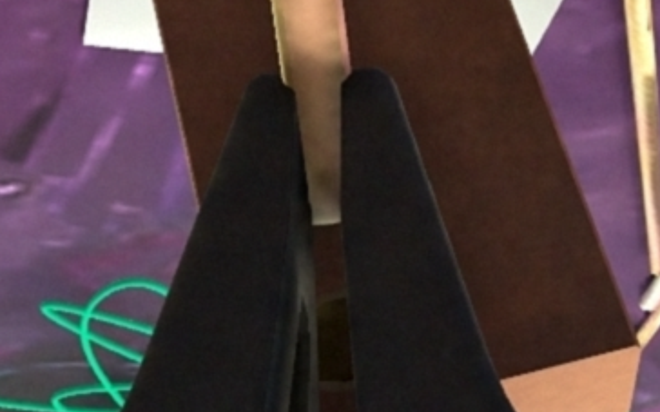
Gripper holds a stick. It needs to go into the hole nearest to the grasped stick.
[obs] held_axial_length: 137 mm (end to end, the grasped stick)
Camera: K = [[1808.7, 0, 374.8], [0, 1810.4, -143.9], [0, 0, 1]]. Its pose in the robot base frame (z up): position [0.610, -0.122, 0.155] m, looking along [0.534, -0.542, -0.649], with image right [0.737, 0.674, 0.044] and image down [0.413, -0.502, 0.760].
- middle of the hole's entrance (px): [345, 338]
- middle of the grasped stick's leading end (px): [334, 207]
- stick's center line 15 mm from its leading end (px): [319, 92]
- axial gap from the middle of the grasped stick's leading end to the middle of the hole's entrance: 18 mm
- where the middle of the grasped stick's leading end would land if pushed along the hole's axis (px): [344, 314]
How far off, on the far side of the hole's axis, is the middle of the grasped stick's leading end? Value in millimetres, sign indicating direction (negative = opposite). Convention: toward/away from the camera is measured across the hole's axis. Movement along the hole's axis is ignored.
2
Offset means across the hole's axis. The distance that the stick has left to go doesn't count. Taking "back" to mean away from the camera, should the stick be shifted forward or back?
forward
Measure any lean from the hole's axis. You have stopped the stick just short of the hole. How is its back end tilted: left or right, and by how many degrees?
Left, 2°
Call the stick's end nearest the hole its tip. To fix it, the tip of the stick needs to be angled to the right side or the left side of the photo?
It needs to be angled to the left side.
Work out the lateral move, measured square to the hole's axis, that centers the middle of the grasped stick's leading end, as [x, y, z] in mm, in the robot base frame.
[0.0, 0.0, 2.2]
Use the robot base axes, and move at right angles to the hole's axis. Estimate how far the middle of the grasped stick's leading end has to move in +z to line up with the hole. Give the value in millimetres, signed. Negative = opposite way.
2
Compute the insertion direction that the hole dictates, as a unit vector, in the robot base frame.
[0.69, -0.72, 0.00]
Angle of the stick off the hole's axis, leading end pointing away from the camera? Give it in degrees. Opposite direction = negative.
-3
